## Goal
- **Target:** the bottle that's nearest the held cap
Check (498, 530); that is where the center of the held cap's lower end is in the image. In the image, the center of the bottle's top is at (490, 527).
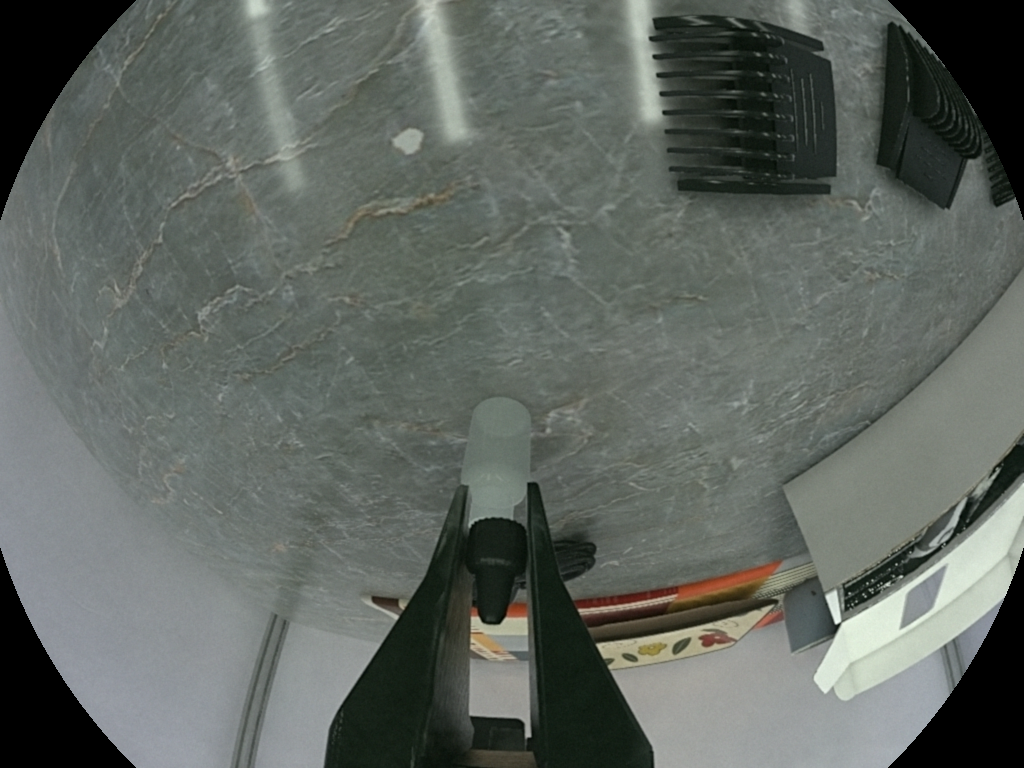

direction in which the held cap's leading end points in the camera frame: [0.05, -0.63, 0.77]

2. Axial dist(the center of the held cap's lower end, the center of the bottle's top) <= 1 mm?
yes

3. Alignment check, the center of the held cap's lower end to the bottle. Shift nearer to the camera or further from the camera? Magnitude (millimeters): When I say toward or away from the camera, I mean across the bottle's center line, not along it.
0.2 mm further
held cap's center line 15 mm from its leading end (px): (494, 583)
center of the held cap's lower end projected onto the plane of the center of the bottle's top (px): (498, 528)
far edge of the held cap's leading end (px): (497, 543)
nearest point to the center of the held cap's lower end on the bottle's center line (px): (490, 530)
